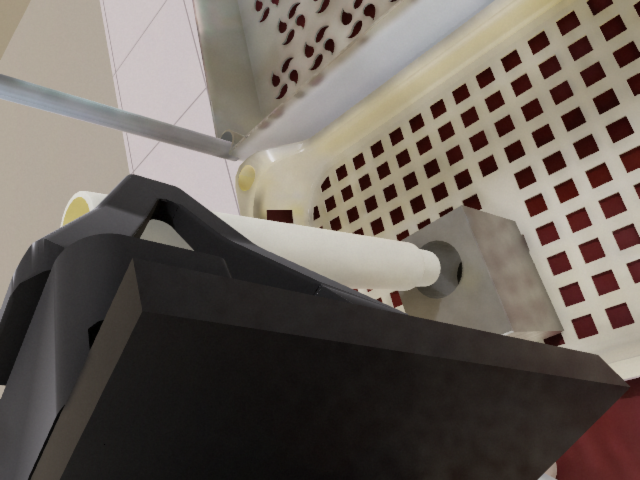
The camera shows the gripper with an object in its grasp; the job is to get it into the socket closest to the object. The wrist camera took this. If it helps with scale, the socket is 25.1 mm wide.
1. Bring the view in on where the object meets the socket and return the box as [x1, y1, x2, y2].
[320, 120, 550, 350]
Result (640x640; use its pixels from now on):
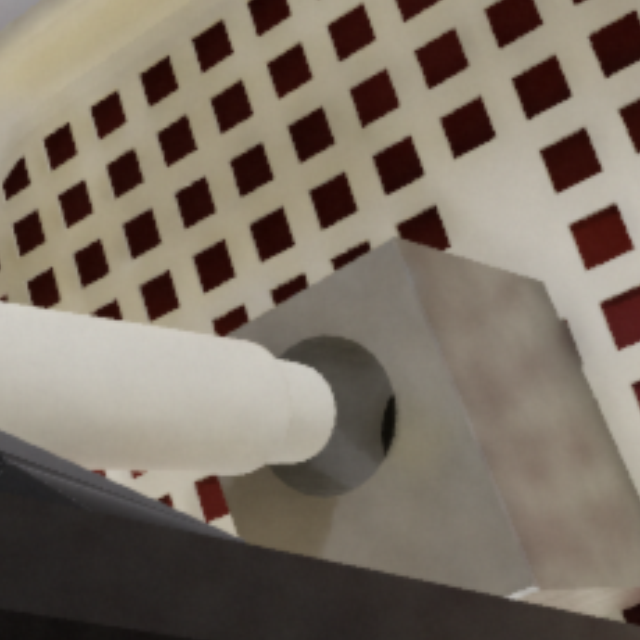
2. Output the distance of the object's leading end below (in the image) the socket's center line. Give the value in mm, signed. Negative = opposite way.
0.2
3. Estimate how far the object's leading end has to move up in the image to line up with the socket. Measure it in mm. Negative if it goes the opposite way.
0.2
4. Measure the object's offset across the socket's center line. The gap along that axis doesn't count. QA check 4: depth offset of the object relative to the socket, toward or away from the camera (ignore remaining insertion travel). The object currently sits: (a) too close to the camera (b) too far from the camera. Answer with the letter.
a
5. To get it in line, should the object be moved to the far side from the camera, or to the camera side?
To the far side from the camera, 2.5 mm.
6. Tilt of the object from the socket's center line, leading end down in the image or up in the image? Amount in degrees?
1° up
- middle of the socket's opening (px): (323, 415)
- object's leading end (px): (292, 413)
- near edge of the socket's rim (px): (395, 425)
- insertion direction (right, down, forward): [0.69, 0.11, 0.72]
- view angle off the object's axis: 34°
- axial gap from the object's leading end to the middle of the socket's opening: 12.3 mm
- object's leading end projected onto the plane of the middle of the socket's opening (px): (336, 418)
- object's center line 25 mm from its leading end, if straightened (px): (191, 400)
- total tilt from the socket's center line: 1°
